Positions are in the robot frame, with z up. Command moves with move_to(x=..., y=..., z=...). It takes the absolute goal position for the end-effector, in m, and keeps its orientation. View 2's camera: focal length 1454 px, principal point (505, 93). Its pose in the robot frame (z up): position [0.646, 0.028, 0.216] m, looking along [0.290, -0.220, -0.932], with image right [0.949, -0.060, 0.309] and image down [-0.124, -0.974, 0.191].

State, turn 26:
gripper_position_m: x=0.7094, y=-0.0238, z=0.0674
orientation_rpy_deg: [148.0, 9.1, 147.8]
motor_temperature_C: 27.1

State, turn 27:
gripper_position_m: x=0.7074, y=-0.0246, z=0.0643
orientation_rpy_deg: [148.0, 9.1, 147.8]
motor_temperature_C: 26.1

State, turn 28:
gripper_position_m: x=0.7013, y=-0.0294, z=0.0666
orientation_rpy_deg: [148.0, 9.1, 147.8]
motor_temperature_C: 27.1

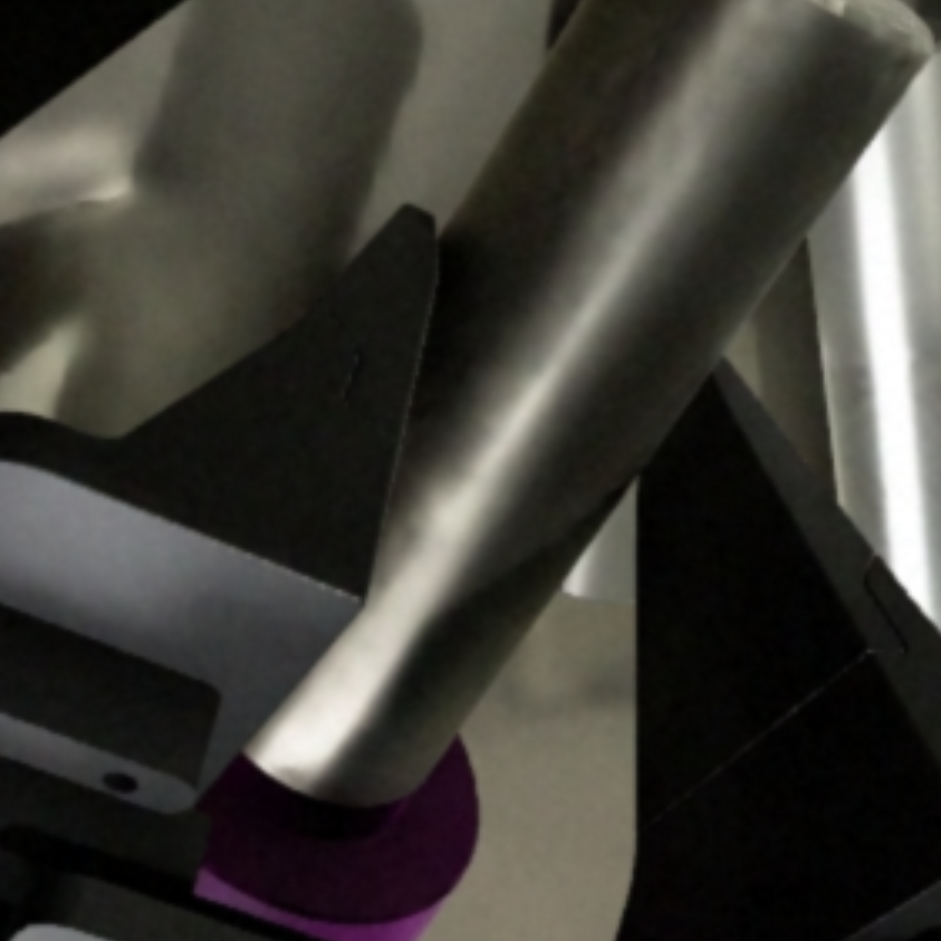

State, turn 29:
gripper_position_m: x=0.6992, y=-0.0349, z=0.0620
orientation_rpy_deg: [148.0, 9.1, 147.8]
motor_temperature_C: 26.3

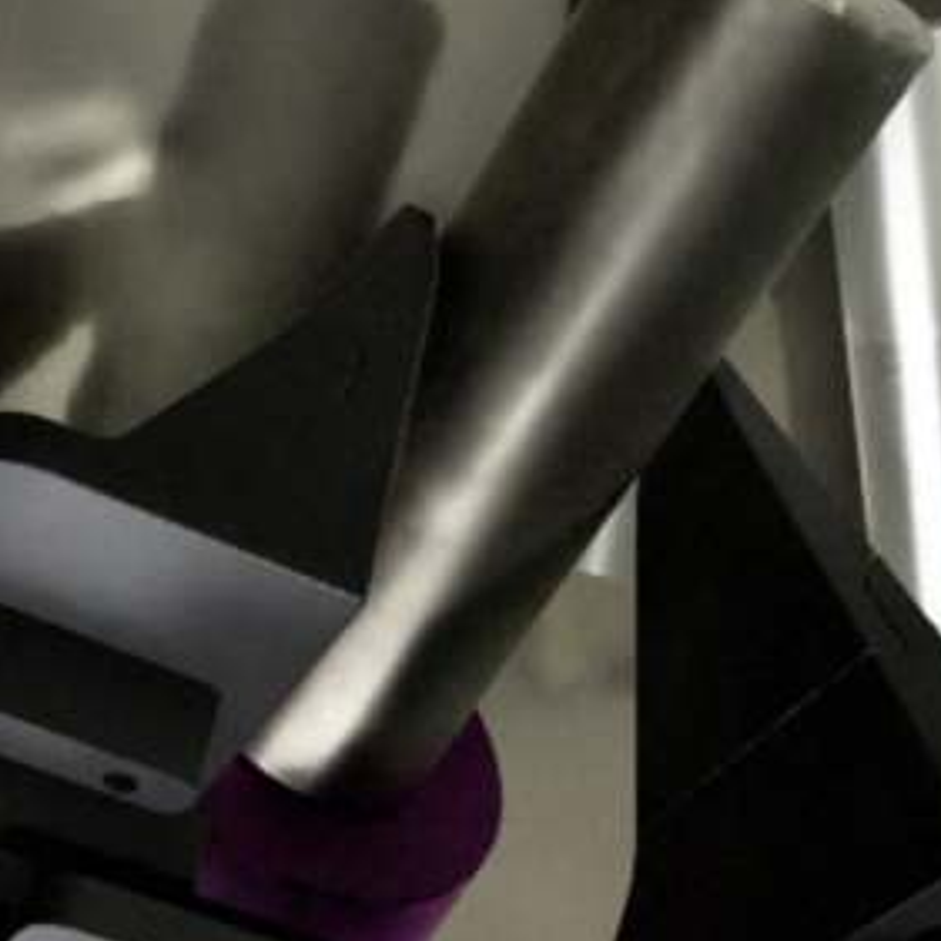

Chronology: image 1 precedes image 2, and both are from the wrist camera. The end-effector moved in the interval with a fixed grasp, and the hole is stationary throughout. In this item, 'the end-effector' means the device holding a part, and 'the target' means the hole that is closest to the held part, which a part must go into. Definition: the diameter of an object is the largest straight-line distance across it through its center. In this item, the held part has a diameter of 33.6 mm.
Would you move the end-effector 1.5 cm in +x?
move_to(x=0.7142, y=-0.0349, z=0.0620)
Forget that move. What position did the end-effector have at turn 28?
x=0.7013, y=-0.0294, z=0.0666
